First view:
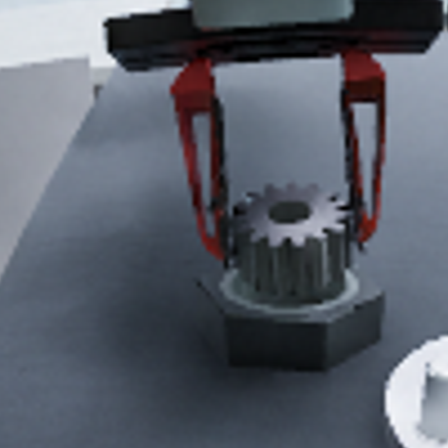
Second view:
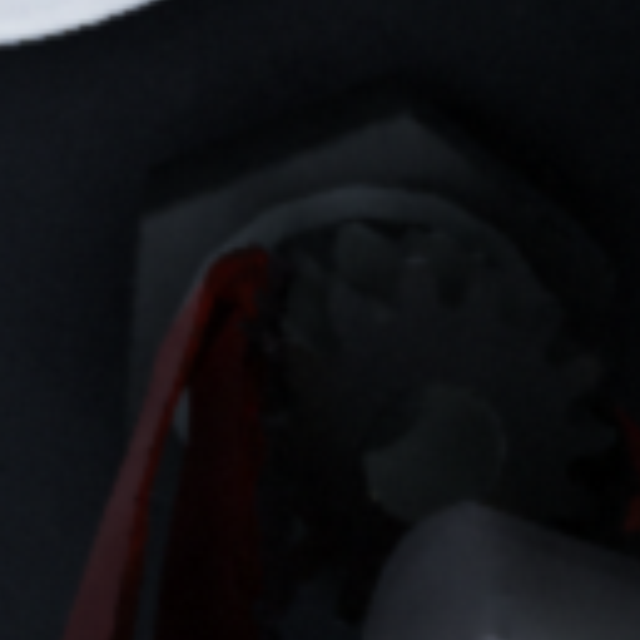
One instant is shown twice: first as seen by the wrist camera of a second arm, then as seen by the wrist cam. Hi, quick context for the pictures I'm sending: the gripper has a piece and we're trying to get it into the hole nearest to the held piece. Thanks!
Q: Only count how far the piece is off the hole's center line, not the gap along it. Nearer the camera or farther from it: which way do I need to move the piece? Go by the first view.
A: Farther from it.

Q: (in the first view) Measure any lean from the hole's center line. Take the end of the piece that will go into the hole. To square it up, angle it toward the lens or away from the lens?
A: Toward the lens

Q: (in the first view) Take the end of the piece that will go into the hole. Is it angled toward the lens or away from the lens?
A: Away from the lens

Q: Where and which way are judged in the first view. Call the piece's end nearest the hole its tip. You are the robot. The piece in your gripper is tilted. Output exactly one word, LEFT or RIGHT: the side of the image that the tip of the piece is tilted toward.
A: RIGHT

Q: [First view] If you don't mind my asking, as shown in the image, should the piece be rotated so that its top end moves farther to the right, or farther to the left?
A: Its top end should move 4° farther to the right.

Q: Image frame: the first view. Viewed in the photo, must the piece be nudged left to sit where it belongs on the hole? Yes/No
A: Yes

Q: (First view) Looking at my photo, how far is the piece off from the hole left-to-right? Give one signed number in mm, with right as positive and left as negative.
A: +1.8 mm
